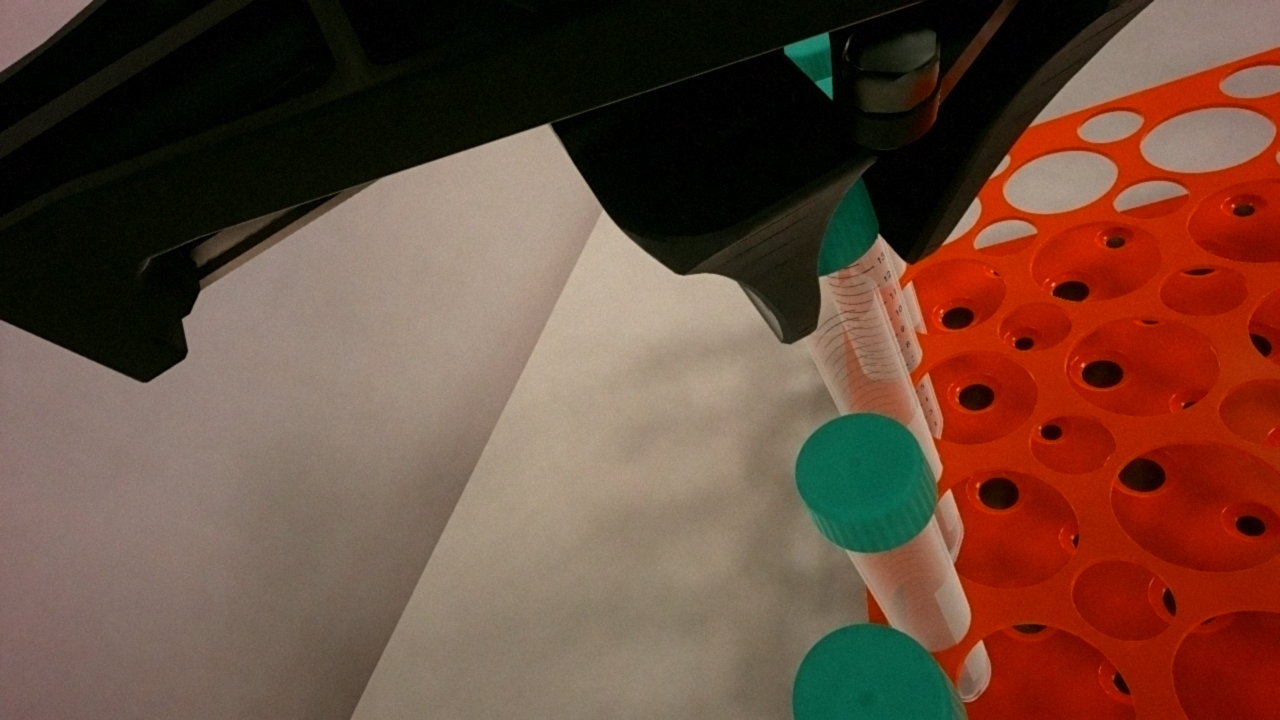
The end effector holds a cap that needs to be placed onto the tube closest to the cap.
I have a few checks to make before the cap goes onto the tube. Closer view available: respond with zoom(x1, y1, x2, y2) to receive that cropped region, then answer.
zoom(740, 190, 930, 380)
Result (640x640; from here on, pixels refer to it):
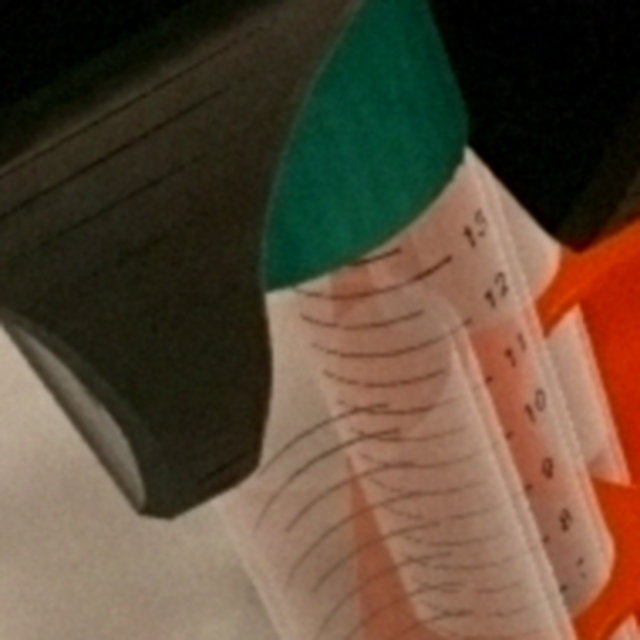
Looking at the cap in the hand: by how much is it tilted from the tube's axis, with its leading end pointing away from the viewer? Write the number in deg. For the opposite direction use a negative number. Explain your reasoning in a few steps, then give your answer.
If it were straight, the cap would be seen about 51° from end-on
It's seen about 56° from end-on
Its top leans 56 - 51 = 5° away from the viewer, so its leading end points toward the viewer
Final answer: -5
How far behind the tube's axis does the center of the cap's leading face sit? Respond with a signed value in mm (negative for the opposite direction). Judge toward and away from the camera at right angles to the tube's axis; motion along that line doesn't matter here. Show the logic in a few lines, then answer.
Leading end at (273, 176), tube at (318, 379)
Gap along the axis ≈ 11.6 mm
Pushed straight on, it lands at (332, 319)
Its miss has a component of 49.9 px away from the viewer
Scale that way ≈ 11.69 px/mm
Offset = 49.9 / 11.69 = 4.3 mm
Final answer: 4.3
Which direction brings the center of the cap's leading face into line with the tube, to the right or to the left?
Left
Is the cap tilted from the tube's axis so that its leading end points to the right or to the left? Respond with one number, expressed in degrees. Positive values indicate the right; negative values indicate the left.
-2
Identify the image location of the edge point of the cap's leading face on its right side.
(463, 102)
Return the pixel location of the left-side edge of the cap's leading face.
(91, 248)
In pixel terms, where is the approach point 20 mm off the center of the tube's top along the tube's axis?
(209, 123)
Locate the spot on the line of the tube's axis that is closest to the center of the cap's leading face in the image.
(258, 236)
